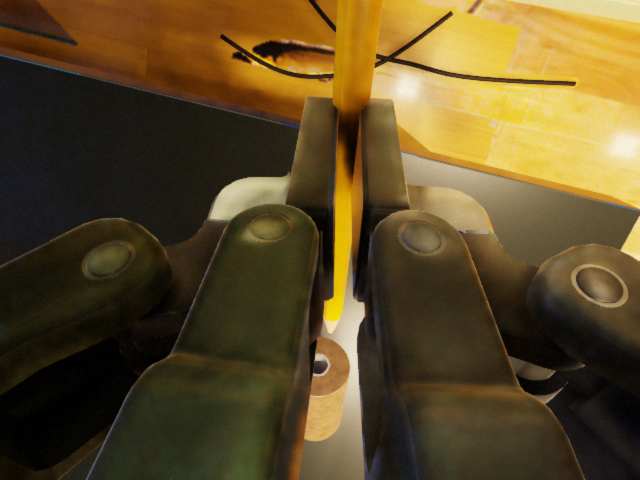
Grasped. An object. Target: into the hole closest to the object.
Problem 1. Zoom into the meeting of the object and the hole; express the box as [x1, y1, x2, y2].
[280, 270, 410, 400]
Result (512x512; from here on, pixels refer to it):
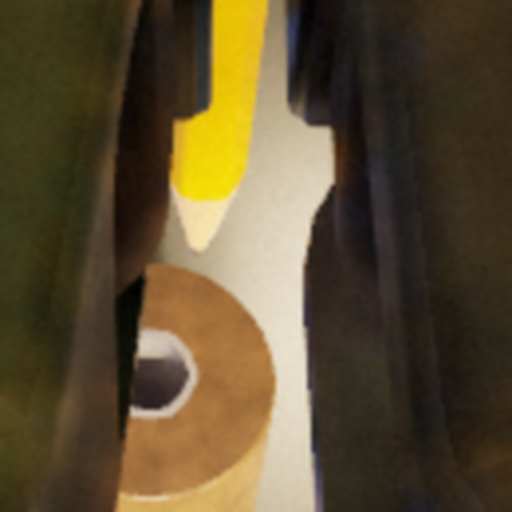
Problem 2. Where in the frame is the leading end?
[196, 255]
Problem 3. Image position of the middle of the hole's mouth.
[148, 372]
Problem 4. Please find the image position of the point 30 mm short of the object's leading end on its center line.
[211, 86]
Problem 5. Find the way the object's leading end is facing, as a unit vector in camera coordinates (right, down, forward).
[-0.02, 0.65, 0.76]
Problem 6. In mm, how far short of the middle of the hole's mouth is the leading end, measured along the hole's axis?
8.9 mm
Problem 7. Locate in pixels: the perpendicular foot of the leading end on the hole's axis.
[150, 326]
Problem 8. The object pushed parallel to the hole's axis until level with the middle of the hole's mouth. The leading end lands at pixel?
[192, 302]
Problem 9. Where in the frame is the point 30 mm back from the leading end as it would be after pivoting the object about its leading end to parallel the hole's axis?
[214, 62]
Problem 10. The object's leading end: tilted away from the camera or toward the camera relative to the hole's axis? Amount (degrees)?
Away, 5°
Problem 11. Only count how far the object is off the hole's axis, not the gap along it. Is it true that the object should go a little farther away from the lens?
No
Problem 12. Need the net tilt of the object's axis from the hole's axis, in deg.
5°
